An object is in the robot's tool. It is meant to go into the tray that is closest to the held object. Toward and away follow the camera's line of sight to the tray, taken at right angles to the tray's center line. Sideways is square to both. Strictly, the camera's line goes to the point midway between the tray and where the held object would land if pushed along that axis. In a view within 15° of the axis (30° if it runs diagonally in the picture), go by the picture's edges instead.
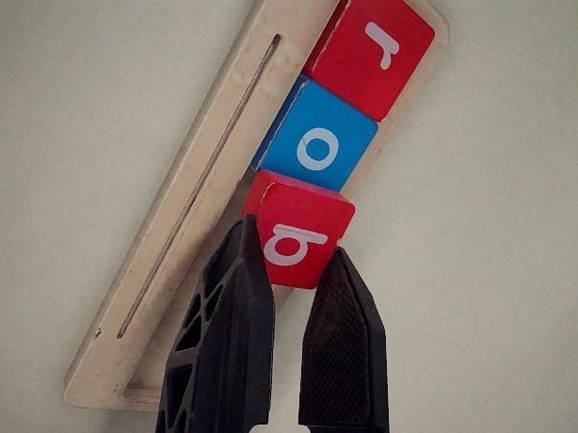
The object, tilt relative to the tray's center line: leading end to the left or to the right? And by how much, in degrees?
1° left
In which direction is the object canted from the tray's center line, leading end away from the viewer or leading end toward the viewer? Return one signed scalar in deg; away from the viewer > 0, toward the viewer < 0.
0
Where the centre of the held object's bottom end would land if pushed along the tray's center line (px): [270, 210]
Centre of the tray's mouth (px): [221, 302]
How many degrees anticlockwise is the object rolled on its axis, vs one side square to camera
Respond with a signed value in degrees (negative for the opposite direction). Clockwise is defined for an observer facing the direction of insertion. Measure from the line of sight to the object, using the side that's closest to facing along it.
31
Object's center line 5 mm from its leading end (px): [289, 234]
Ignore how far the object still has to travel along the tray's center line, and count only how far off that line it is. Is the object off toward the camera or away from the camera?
toward the camera
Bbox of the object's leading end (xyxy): [219, 167, 344, 275]
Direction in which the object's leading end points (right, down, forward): [-0.40, -0.46, 0.79]
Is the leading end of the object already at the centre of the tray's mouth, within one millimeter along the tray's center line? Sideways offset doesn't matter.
No
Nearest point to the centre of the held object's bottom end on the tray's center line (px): [230, 322]
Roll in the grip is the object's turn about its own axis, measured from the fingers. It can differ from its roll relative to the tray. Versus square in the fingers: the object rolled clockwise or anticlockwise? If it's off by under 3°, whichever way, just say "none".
Anticlockwise
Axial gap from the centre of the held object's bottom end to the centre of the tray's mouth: 11.5 mm
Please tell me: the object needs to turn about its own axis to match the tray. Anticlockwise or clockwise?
Clockwise
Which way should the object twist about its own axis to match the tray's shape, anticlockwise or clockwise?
Clockwise
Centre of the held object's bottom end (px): [283, 226]
